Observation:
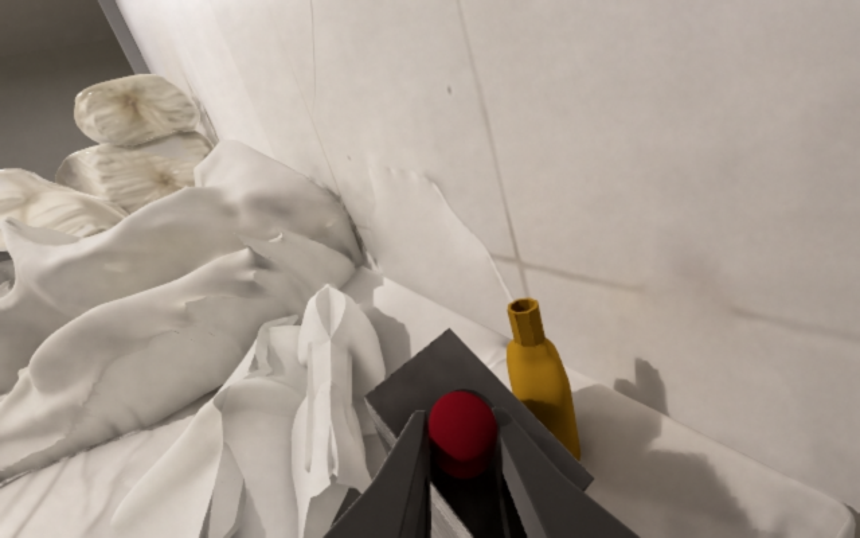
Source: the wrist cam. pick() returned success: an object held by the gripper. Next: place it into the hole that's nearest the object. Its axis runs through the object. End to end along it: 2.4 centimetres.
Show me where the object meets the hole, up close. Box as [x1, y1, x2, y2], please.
[340, 320, 550, 530]
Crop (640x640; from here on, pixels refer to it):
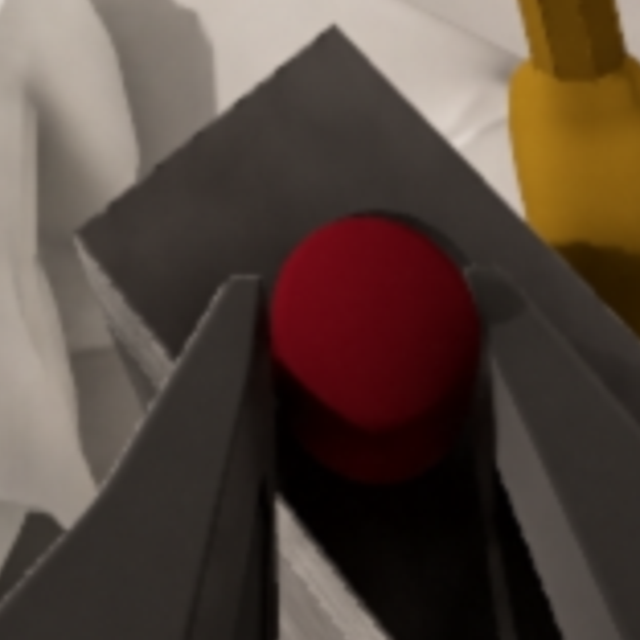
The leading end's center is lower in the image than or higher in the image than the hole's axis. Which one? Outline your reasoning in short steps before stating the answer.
Leading end at [369, 371], hole at [387, 316]
Gap along the axis ≈ 3.3 mm
Pushed straight in, it lands at [365, 378]
Its miss has a component of 62.3 px toward the bottom of the picture
Scale that way ≈ 11.55 px/mm
Offset = 62.3 / 11.55 = 5.4 mm
Answer: Lower
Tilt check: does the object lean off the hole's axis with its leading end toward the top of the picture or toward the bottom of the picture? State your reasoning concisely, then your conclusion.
Leading end at [369, 371]
20 mm back along its center line: [394, 329]
If it were straight, that would be at [396, 321]
The difference has a component of 8.0 px toward the bottom of the picture
At about 14.1 px/mm, that's 8.0 / 14.1 = 0.6 mm
Its back end leans asin(0.6 / 20) = 2° that way, so its leading end points toward the top of the picture
Answer: Up
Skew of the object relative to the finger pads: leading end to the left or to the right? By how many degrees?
Left, 5°
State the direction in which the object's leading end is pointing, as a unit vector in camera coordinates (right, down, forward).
[-0.03, 0.52, 0.85]
